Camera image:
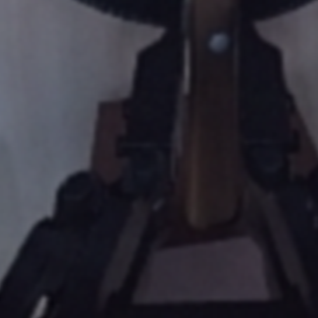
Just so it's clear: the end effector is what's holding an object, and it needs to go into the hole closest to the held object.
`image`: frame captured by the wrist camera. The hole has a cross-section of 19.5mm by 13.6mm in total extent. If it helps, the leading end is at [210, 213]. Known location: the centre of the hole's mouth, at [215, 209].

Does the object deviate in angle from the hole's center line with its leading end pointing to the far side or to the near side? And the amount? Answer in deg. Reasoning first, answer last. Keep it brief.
Leading end at [210, 213]
50 mm back along its center line: [210, 75]
If it were straight, that would be at [210, 74]
The difference has a component of 0.7 px to the near side
At about 1.66 px/mm, that's 0.7 / 1.66 = 0.4 mm
Its back end leans asin(0.4 / 50) = 0° that way
Answer: 0 deg
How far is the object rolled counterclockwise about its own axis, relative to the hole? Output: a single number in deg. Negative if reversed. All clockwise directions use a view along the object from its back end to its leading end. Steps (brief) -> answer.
Across its leading end, its midline runs from [186, 219] to [233, 208]
Matched to the hole, that would run from [186, 217] to [234, 210]
So it's rolled about 6° counterclockwise
Answer: +6
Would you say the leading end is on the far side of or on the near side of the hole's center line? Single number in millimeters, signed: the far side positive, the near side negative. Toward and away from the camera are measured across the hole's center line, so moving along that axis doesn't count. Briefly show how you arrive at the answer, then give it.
Leading end at [210, 213], hole at [215, 209]
Gap along the axis ≈ 1.2 mm
Pushed straight in, it lands at [210, 216]
Its miss has a component of 6.9 px to the near side
Scale that way ≈ 2.36 px/mm
Offset = 6.9 / 2.36 = 2.9 mm
Answer: -2.9
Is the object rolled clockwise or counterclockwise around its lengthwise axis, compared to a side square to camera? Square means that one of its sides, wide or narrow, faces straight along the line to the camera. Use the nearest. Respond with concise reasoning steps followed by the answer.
Across its leading end, its midline runs from [186, 219] to [233, 208]
Square to the camera, that would run from [186, 214] to [234, 212]
So it's rolled about 13° counterclockwise
Answer: counterclockwise
